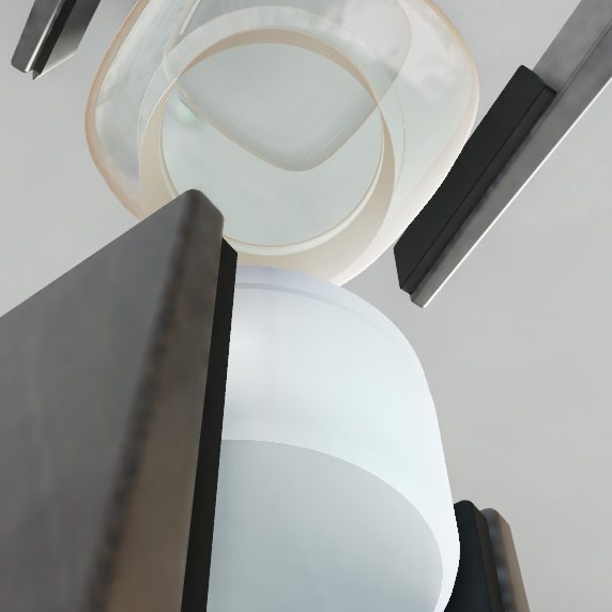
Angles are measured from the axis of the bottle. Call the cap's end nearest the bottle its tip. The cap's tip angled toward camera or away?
toward
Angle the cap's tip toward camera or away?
away
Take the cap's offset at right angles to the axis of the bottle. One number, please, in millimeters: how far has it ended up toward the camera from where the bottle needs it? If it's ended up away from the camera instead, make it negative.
-17.0 mm
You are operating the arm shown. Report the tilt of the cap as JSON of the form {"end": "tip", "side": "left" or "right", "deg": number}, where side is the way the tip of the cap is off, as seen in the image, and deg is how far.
{"end": "tip", "side": "left", "deg": 3.9}
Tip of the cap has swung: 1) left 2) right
1
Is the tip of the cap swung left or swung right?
It's swung left.
